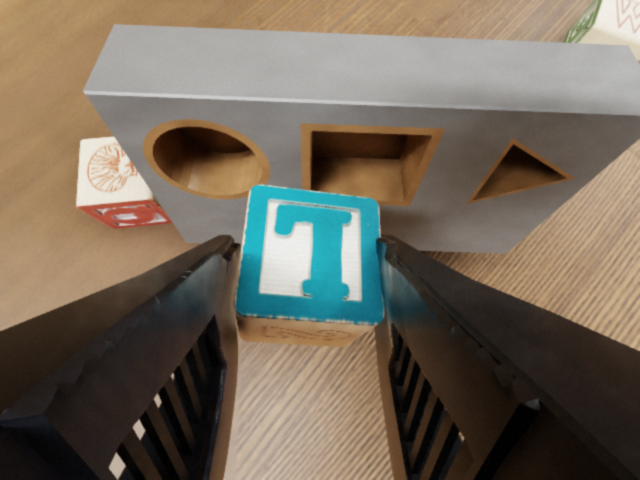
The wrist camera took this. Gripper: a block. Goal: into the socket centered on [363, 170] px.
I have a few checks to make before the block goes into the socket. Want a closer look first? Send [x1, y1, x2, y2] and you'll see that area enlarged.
[80, 0, 470, 390]
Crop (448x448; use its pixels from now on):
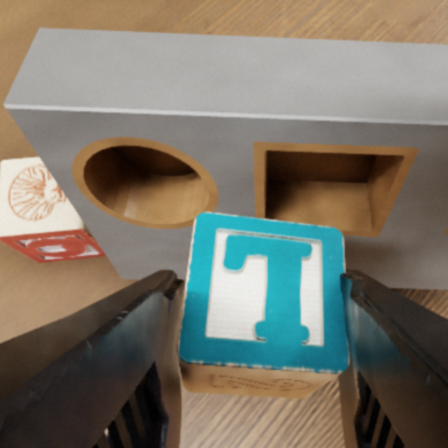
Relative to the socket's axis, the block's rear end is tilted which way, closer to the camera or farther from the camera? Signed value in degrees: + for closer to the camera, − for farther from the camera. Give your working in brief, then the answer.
If it were straight, the block would be seen about 60° from end-on
It's seen about 61° from end-on
Its rear end leans 61 - 60 = 1° farther from the camera, so its leading end points closer to the camera
So: -1
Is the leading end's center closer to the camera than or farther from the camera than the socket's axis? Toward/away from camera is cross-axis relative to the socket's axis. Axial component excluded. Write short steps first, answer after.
Leading end at [261, 252], socket at [325, 196]
Gap along the axis ≈ 19.1 mm
Pushed straight in, it lands at [264, 188]
Its miss has a component of 8.3 px closer to the camera
Scale that way ≈ 2.47 px/mm
Offset = 8.3 / 2.47 = 3.4 mm
So: Closer
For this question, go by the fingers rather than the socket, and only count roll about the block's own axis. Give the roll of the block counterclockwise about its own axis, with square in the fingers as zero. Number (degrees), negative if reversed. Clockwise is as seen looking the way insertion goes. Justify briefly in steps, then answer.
Across its leading end, its midline runs from [197, 245] to [322, 259]
Square in the fingers, that would run from [197, 250] to [324, 255]
So it's rolled about 9° clockwise
So: -9
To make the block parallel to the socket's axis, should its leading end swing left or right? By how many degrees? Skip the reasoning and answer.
0°
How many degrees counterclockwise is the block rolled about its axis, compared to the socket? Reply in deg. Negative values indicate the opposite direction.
-8
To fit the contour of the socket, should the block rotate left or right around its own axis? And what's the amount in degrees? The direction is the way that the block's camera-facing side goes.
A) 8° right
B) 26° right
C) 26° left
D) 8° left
D
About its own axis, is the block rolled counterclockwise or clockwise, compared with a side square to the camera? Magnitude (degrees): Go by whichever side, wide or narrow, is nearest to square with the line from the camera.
7° clockwise
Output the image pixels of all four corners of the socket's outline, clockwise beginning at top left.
[264, 150], [404, 155], [372, 231], [264, 227]
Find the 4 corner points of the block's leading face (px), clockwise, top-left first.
[197, 209], [342, 226], [307, 284], [196, 273]
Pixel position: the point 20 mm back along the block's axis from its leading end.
[257, 335]
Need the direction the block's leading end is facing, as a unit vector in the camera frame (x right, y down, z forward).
[0.03, -0.90, 0.43]
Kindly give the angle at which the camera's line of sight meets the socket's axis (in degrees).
52
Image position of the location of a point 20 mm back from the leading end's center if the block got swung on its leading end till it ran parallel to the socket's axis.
[257, 334]
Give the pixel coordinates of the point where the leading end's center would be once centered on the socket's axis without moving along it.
[328, 259]
